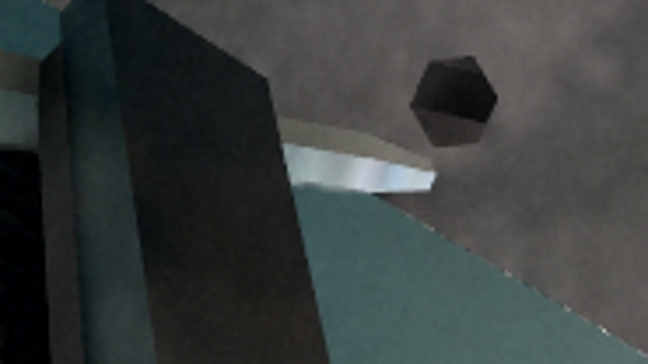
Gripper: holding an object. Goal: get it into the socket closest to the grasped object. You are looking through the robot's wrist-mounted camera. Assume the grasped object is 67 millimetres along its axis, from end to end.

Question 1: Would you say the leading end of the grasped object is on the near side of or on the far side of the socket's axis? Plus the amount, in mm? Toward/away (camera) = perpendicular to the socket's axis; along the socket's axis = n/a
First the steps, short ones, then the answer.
Leading end at (422, 175), socket at (453, 101)
Gap along the axis ≈ 5.7 mm
Pushed straight in, it lands at (467, 184)
Its miss has a component of 30.9 px to the near side
Scale that way ≈ 11.87 px/mm
Offset = 30.9 / 11.87 = 2.6 mm
=> 2.6 mm to the near side

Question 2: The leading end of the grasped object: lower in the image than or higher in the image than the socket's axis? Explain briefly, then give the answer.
Leading end at (422, 175), socket at (453, 101)
Gap along the axis ≈ 5.7 mm
Pushed straight in, it lands at (467, 184)
Its miss has a component of 77.6 px toward the bottom of the picture
Scale that way ≈ 14.24 px/mm
Offset = 77.6 / 14.24 = 5.4 mm
=> Lower

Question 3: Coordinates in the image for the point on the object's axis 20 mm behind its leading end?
(242, 143)

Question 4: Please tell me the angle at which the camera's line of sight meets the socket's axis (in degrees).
34

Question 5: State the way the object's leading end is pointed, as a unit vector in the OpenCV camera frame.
[0.57, 0.12, 0.81]

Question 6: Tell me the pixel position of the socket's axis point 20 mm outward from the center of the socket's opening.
(283, 62)

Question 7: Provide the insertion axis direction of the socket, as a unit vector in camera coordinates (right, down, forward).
[0.57, 0.12, 0.81]

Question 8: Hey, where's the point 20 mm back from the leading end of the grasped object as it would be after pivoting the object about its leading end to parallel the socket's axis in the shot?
(242, 141)
